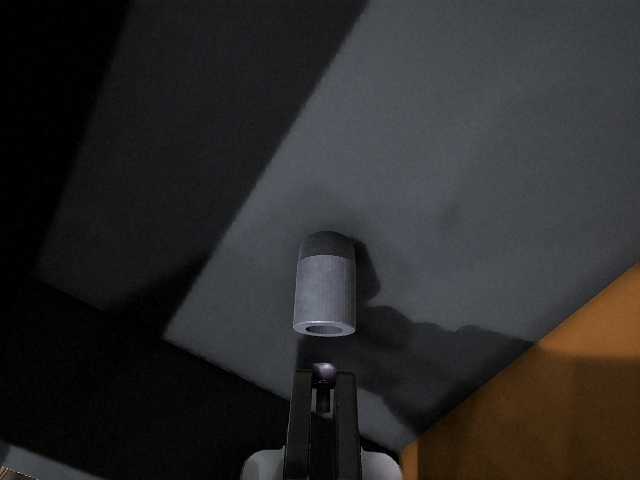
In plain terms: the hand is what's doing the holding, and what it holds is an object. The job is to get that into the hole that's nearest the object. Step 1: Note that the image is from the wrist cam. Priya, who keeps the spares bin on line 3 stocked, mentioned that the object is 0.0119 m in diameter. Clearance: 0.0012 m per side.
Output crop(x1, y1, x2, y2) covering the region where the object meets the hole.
crop(250, 300, 390, 440)
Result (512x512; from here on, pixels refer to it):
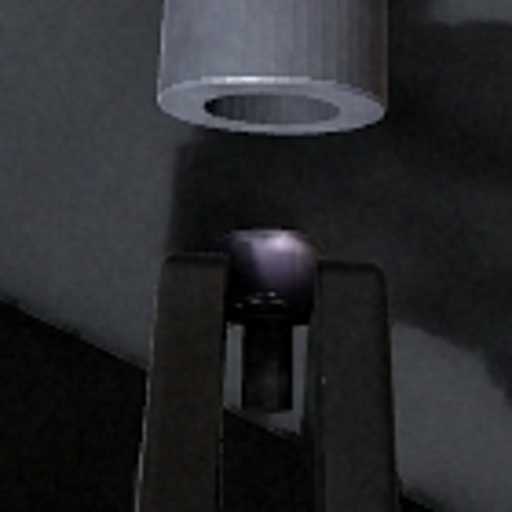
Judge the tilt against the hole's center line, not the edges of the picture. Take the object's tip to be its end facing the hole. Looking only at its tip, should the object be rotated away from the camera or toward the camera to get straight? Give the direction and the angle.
Toward the camera, 3°
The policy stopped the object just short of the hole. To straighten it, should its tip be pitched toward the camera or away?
Its tip should be pitched toward the camera.
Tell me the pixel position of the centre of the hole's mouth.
(271,109)
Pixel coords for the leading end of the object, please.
(269,237)
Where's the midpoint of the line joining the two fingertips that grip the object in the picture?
(267,311)
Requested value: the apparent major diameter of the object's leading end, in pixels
116 px
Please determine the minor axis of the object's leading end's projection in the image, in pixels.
22 px
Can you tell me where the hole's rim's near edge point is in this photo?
(272,93)
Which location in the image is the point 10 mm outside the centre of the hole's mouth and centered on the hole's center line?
(268,209)
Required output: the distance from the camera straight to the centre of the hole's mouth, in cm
15.0 cm
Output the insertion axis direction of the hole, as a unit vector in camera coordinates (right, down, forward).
[0.04, -0.90, 0.43]
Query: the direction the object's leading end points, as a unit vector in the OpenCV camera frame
[0.02, -0.88, 0.48]
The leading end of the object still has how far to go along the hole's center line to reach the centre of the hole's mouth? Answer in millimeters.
12.4 mm
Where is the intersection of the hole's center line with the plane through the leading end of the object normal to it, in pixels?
(267,234)
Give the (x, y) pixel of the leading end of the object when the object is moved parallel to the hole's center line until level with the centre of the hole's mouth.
(273,114)
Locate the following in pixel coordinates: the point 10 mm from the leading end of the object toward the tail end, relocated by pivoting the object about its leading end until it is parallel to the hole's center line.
(266,343)
